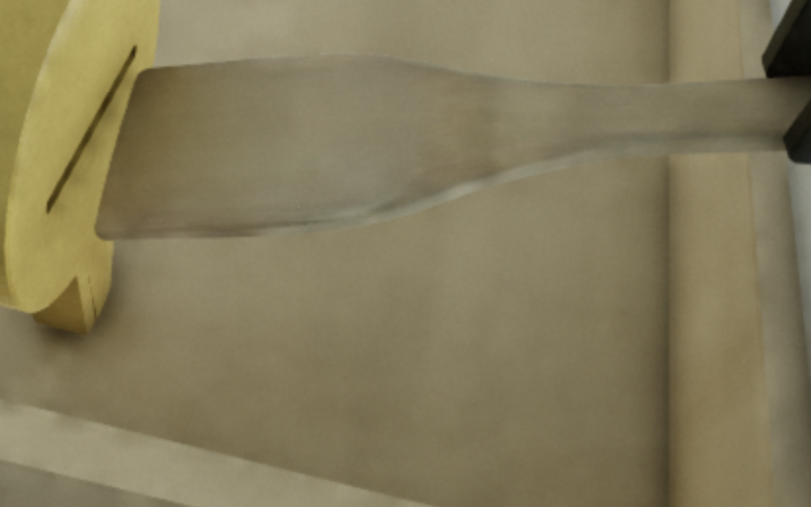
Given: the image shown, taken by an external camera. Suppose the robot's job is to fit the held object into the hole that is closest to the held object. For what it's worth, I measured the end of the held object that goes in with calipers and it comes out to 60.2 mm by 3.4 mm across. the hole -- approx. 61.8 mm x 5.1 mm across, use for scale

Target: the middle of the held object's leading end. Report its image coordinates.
(114, 149)
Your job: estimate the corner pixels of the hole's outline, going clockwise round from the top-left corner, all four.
(136, 41), (136, 54), (46, 217), (45, 204)
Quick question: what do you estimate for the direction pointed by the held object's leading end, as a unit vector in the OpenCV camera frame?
[-1.00, 0.05, 0.06]
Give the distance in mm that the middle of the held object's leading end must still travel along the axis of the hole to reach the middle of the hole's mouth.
6.6 mm
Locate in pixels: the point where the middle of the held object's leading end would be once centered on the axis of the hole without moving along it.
(119, 129)
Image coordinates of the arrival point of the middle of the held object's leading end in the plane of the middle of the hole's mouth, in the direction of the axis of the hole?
(89, 143)
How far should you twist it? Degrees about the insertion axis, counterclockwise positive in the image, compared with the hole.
-2
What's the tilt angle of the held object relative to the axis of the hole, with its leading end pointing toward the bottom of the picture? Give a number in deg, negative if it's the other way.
18
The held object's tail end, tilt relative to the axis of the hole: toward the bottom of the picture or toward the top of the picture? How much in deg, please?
Up, 18°
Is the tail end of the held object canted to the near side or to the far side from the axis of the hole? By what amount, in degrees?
Near side, 8°
